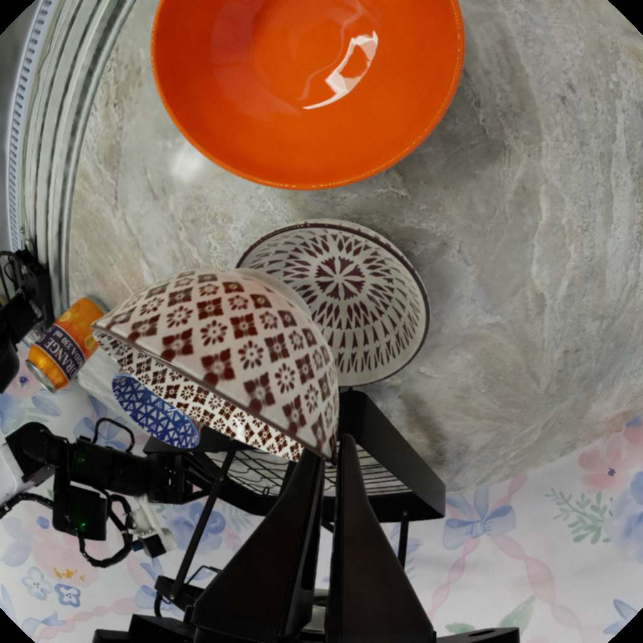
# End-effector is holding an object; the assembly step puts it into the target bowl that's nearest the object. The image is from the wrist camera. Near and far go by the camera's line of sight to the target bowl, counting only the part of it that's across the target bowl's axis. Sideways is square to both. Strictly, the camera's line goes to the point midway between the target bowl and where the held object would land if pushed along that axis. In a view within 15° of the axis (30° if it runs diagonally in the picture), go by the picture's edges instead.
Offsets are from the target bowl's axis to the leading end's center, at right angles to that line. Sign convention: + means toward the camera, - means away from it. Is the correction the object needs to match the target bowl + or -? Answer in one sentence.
The correction is -.
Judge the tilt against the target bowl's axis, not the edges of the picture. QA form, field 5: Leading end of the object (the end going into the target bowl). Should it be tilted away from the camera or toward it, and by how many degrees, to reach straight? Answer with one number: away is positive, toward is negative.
17.5°
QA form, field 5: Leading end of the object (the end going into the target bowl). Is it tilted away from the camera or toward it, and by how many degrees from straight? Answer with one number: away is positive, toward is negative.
-17.5°
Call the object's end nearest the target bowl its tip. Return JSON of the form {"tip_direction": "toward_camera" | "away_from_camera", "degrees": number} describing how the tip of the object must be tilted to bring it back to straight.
{"tip_direction": "away_from_camera", "degrees": 17.5}
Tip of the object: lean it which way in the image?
Left
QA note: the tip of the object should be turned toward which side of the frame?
Left
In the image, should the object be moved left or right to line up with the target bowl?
Right
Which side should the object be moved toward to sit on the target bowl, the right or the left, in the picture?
right
